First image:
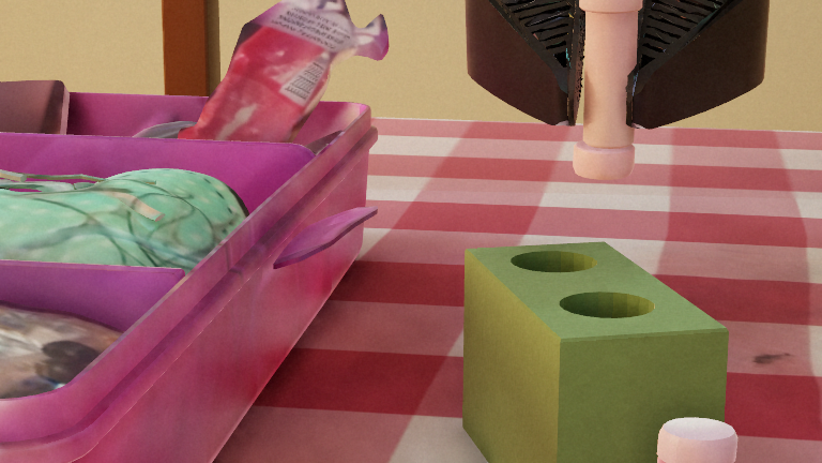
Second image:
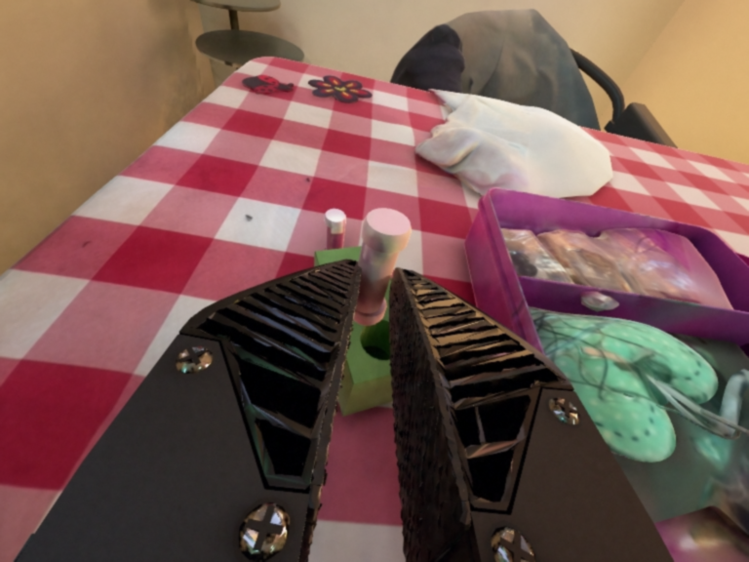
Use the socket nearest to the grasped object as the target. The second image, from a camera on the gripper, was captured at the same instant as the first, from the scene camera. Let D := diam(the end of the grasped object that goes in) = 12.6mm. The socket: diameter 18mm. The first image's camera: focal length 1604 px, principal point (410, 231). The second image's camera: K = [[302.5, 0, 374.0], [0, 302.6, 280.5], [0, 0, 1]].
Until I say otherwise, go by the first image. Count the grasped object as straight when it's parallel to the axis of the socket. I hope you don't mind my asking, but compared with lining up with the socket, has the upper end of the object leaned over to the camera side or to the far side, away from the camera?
Camera side

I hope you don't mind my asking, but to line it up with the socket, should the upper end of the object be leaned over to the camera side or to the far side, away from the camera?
Far side

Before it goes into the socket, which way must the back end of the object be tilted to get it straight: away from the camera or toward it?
The back end must be tilted 3.4° away from the camera.

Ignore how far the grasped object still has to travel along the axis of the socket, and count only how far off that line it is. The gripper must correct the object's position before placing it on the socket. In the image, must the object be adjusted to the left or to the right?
To the left

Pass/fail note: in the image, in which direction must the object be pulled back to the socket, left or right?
Left
